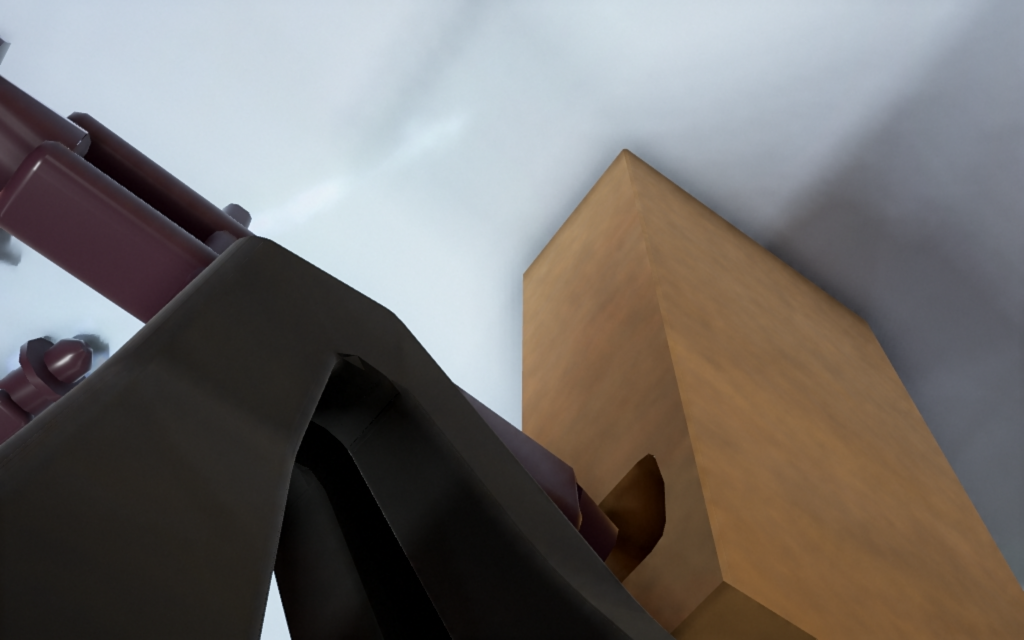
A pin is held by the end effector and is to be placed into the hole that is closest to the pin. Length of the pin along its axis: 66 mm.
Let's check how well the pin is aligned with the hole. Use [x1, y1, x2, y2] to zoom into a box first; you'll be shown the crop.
[440, 330, 750, 640]
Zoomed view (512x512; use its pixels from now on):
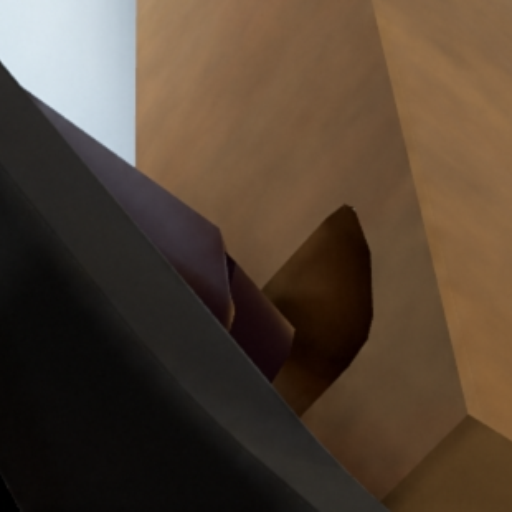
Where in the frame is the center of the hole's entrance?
(303, 323)
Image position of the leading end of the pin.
(256, 364)
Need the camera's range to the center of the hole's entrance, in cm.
10.0 cm
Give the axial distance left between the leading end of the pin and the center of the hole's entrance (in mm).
0 mm
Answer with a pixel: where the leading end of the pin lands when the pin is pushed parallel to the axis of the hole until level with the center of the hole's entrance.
(261, 367)
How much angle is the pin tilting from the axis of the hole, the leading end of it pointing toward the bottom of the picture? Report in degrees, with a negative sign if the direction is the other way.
+3
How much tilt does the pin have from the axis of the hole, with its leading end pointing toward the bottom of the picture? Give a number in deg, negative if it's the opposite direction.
+3
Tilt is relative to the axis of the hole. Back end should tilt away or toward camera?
away
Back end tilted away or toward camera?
toward
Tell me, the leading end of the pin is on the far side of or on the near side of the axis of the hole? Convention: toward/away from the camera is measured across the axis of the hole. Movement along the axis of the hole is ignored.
far side
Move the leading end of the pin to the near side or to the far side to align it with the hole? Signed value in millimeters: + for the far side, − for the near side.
-2
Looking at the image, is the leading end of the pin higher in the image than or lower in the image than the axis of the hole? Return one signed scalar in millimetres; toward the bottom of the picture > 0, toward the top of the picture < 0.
+3
